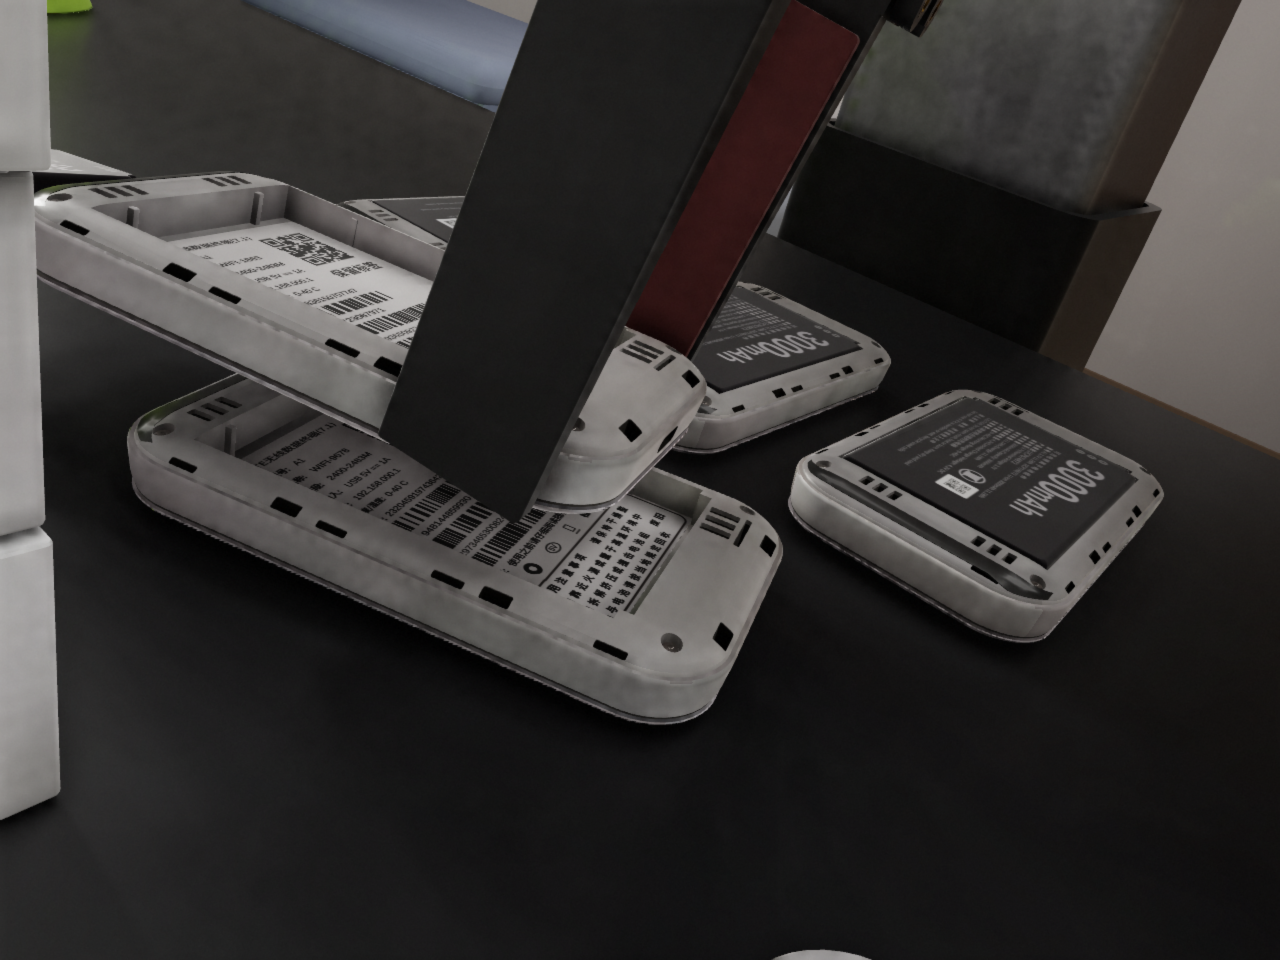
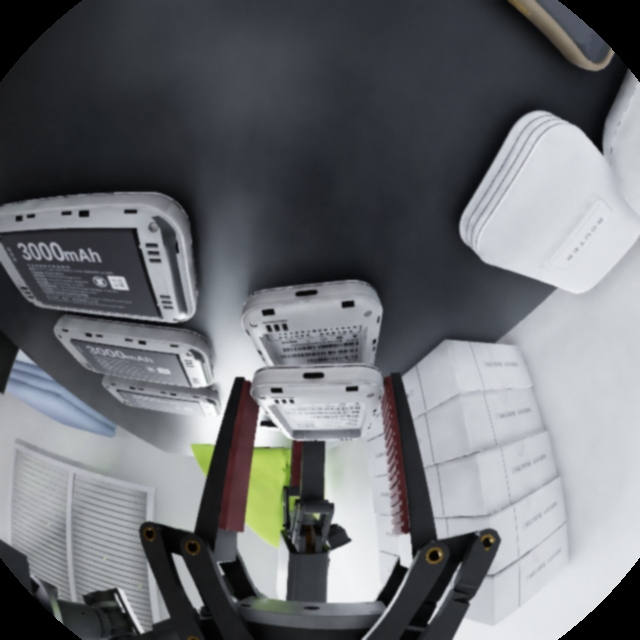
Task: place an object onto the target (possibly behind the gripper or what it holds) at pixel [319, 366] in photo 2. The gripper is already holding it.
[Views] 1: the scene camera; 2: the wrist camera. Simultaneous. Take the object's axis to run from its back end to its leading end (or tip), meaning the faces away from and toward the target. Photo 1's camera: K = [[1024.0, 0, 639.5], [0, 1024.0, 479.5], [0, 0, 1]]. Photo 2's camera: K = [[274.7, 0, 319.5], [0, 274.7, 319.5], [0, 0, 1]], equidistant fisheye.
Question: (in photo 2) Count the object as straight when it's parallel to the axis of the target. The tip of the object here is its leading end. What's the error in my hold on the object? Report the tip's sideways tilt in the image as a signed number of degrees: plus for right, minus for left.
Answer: 3°
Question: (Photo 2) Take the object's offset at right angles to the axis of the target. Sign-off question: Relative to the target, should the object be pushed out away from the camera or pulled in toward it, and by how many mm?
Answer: In toward the camera, 23.4 mm
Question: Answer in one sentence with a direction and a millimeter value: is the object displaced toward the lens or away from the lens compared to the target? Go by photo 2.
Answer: It is displaced 23.4 mm away from the lens.
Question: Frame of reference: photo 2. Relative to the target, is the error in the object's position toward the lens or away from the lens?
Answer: Away from the lens
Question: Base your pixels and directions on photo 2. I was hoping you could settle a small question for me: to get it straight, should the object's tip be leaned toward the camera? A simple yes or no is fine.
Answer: Yes
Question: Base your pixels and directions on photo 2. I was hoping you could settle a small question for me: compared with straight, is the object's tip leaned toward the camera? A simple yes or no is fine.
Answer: No
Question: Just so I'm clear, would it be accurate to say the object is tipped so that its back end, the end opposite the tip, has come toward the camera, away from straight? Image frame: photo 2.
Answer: Yes
